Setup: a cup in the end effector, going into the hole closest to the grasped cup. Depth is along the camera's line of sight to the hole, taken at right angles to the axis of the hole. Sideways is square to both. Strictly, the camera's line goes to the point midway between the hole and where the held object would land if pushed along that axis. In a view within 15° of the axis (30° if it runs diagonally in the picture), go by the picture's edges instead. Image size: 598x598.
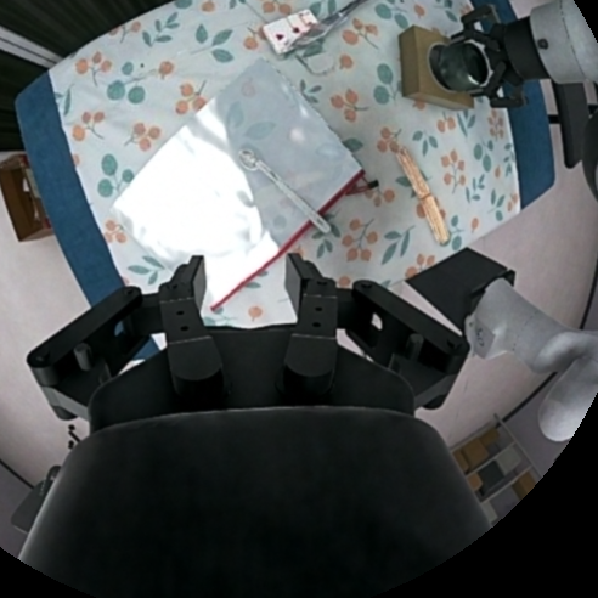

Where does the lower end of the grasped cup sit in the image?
(455, 68)

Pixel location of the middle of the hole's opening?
(447, 67)

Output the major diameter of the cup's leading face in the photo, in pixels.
49 px

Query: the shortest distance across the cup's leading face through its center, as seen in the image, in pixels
28 px

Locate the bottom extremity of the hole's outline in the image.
(456, 89)

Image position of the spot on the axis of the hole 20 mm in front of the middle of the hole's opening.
(454, 64)

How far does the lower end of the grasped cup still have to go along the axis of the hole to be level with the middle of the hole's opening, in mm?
Can't tell exactly at this size: probably 0 to 51 mm. A closer look would settle it.

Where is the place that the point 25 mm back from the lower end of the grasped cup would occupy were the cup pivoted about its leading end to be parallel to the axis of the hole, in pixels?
(465, 65)

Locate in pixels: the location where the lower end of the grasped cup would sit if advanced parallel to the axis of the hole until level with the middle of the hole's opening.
(450, 70)

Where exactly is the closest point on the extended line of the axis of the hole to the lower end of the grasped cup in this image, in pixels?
(451, 65)

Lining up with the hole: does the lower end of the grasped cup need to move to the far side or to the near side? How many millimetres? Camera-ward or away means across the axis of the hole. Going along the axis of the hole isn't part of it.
Unclear from this view: somewhere between 8 mm to the near side and 6 mm to the far side. A closer look or another angle would help.
